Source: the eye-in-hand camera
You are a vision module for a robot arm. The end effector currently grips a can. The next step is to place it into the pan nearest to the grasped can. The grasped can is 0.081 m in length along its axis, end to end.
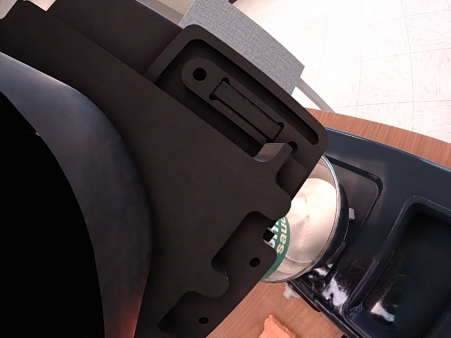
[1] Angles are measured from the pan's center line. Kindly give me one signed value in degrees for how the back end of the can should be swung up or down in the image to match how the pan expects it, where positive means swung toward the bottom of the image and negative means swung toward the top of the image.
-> +10.9°
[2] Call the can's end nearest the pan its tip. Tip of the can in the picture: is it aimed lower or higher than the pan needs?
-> lower
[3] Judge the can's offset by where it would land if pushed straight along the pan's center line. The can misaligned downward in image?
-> Yes
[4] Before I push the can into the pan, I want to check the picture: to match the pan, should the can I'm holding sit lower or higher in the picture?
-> higher
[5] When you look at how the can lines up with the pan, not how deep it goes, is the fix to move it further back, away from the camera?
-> Yes
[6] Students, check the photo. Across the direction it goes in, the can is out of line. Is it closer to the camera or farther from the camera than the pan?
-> Closer
